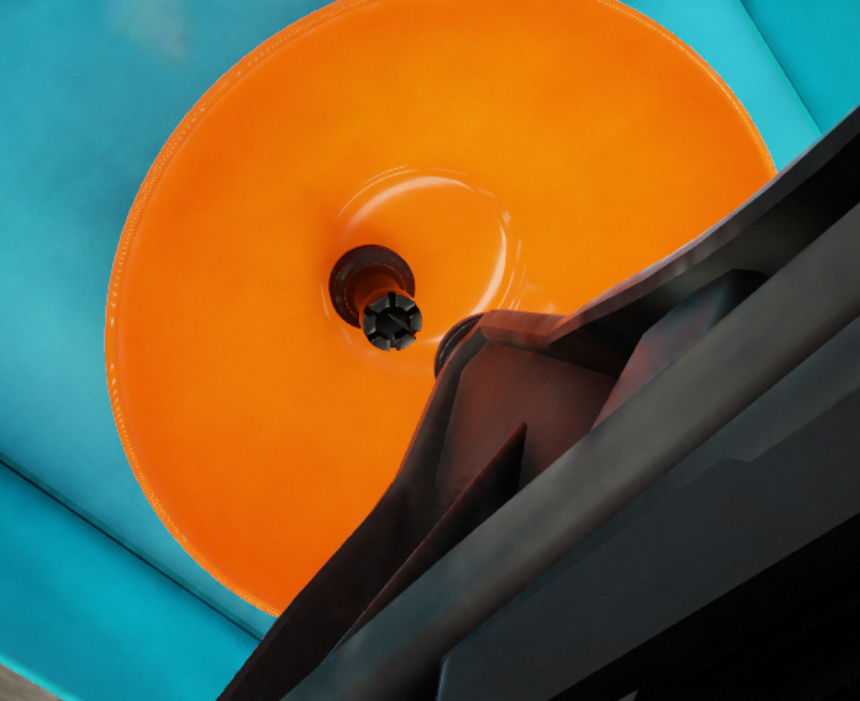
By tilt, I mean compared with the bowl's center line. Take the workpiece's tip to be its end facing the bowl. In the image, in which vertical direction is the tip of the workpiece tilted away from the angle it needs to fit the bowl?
Down
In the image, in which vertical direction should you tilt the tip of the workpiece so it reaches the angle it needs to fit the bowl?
Up
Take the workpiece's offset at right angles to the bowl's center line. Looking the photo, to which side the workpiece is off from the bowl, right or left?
Left
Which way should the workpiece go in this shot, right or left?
It should go right.
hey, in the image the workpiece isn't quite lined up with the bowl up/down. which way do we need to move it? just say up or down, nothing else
up
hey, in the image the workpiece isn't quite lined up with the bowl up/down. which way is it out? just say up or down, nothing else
down
